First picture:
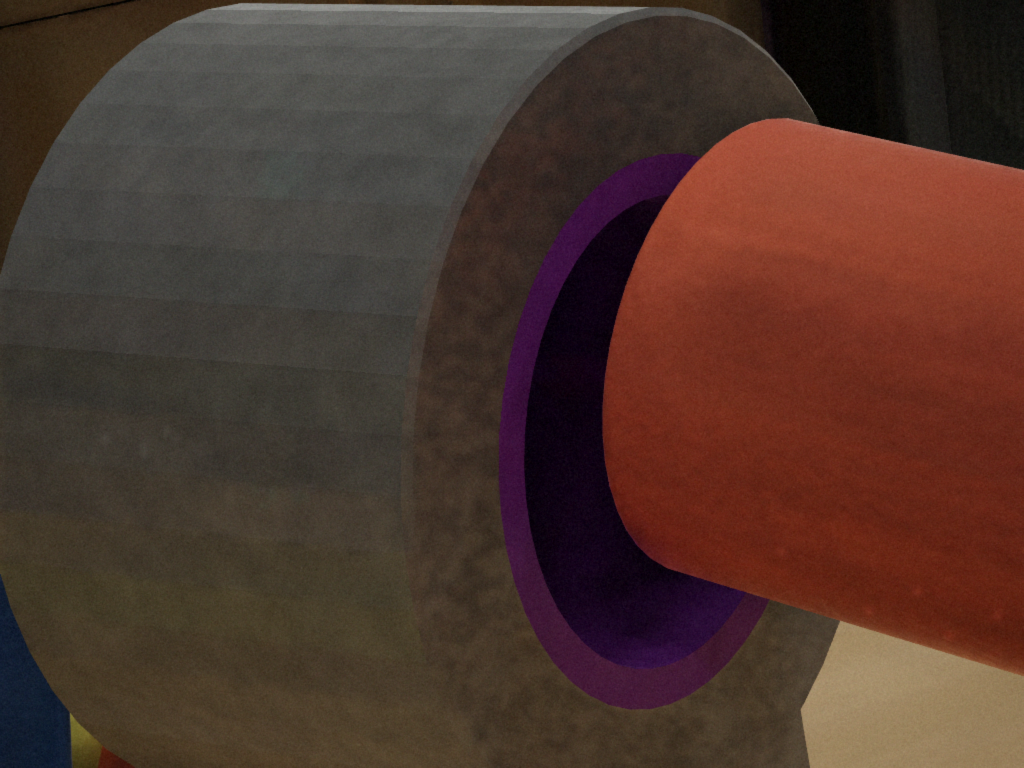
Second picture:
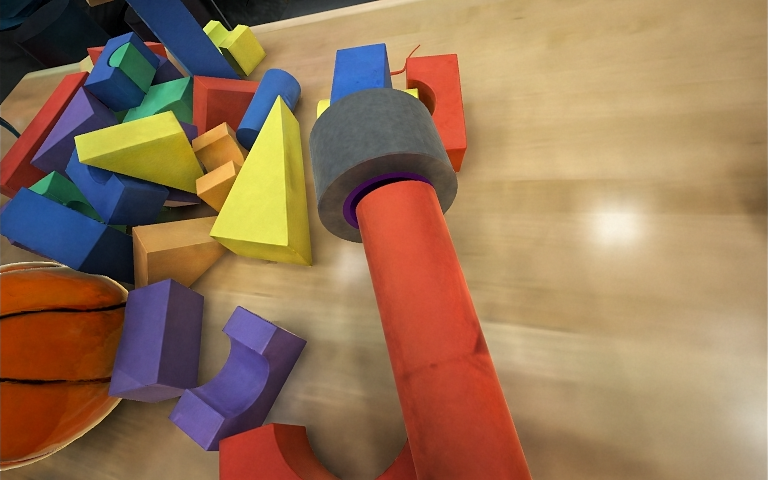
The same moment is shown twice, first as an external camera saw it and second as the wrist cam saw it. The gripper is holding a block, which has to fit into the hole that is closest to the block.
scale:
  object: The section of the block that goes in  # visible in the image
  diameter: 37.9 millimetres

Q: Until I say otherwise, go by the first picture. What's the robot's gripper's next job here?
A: Tilt the block's tail end 9° up in the image, pivoting on its leading end. Move the block 7 mm down in the image and 2 mm toward the camera. Then push it straight in.
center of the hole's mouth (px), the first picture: (665, 431)
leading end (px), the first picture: (734, 345)
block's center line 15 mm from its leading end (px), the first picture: (894, 387)
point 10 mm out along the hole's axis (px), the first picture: (770, 440)
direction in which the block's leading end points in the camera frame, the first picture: [-0.80, -0.22, 0.55]
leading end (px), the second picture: (395, 203)
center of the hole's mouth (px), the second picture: (389, 205)
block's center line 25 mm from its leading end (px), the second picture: (409, 252)
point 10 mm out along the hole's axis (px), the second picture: (393, 221)
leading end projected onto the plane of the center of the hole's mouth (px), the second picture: (393, 194)
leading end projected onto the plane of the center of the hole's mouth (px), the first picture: (682, 342)
